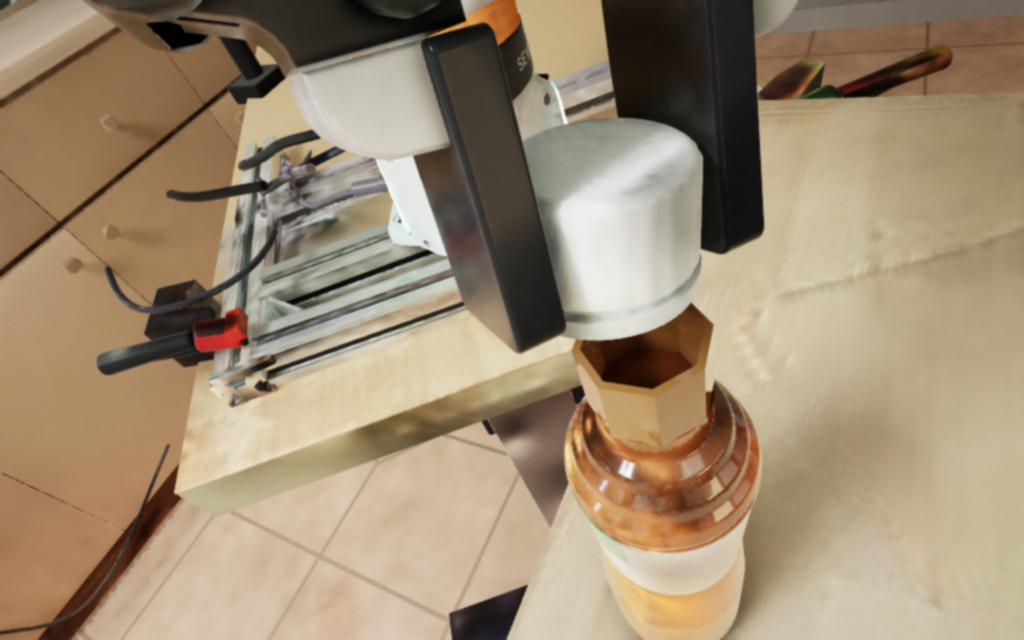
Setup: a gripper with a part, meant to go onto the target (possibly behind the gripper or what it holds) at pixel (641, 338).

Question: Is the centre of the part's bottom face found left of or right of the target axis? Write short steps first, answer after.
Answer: Lower end at (600, 276), target at (641, 338)
Gap along the axis ≈ 15.4 mm
Pushed straight on, it lands at (613, 338)
Its miss has a component of 27.2 px left
Scale that way ≈ 5.85 px/mm
Offset = 27.2 / 5.85 = 4.6 mm
So: Left

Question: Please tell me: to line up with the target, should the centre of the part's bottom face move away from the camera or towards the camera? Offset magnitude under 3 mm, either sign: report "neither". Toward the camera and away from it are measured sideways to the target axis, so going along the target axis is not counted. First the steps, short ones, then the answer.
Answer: Lower end at (600, 276), target at (641, 338)
Gap along the axis ≈ 15.4 mm
Pushed straight on, it lands at (613, 338)
Its miss has a component of 5.0 px away from the camera
Scale that way ≈ 4.47 px/mm
Offset = 5.0 / 4.47 = 1.1 mm
So: neither

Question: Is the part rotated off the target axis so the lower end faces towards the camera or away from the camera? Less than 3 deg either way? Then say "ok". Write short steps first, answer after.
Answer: If it were straight, the part would be seen about 46° from end-on
It's seen about 53° from end-on
Its rear end leans 53 - 46 = 7° away from the camera, so its lower end points towards the camera
So: Towards
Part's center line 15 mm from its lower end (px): (595, 189)
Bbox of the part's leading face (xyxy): [507, 226, 699, 341]
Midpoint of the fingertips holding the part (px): (608, 276)
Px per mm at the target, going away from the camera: 4.5
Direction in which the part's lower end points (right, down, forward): [0.15, 0.75, 0.64]
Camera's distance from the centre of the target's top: 9.9 cm
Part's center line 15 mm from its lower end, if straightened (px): (583, 200)
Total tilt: 10 deg
